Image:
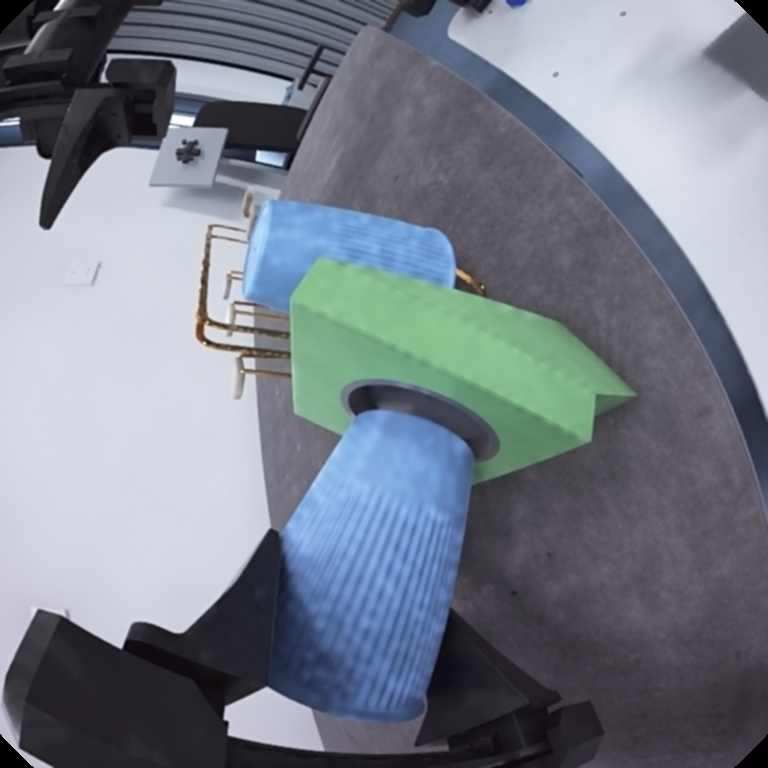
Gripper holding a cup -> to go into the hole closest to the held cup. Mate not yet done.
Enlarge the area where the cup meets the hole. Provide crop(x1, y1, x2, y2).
crop(150, 290, 570, 710)
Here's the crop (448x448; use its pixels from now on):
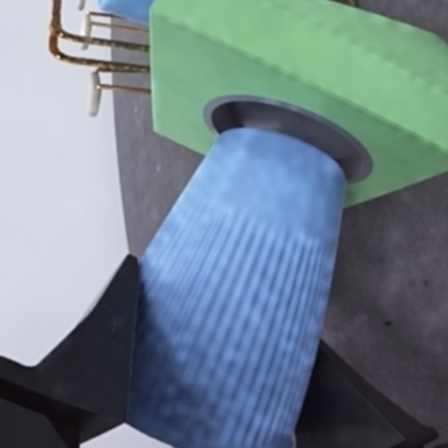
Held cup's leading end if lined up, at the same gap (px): (283, 152)
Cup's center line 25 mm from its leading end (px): (260, 217)

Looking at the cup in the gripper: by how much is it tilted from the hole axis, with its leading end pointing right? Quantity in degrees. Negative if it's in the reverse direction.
-1

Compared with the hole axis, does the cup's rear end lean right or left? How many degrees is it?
1 degree right
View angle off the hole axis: 68 degrees

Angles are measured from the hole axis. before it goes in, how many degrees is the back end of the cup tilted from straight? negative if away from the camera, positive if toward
+3°

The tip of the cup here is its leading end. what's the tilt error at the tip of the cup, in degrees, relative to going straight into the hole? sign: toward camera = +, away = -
-3°
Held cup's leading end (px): (280, 163)
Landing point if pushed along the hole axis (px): (282, 157)
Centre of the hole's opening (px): (285, 146)
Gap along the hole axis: 2.6 mm
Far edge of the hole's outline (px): (276, 170)
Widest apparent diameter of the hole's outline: 161 px
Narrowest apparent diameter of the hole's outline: 62 px

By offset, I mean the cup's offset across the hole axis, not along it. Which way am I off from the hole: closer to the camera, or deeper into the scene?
Deeper into the scene.

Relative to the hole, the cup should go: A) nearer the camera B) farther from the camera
A
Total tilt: 3 degrees
